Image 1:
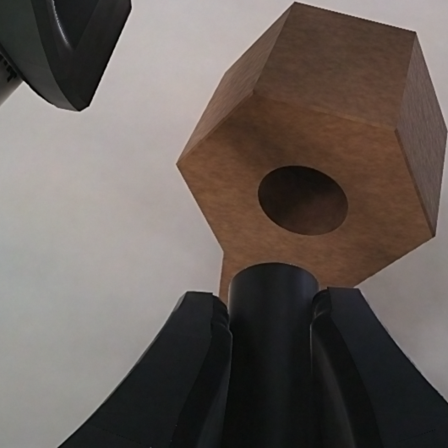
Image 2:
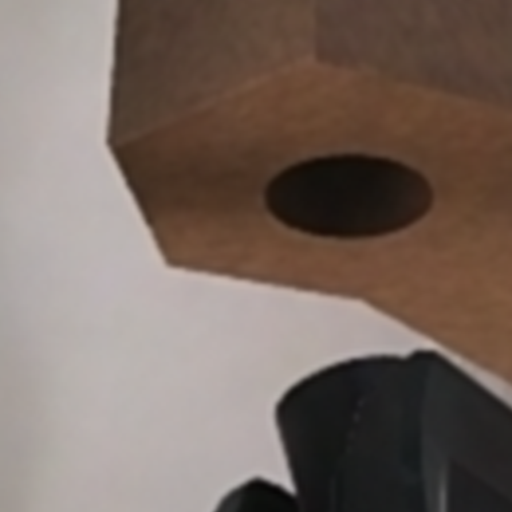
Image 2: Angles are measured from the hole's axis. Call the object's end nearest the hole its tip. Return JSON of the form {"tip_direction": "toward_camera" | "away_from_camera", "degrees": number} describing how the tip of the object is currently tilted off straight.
{"tip_direction": "away_from_camera", "degrees": 3.9}

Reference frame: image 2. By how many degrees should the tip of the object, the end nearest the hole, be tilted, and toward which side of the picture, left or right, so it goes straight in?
14.8° to the right

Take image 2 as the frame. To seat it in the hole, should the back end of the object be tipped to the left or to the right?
left

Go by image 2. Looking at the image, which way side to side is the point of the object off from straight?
Left
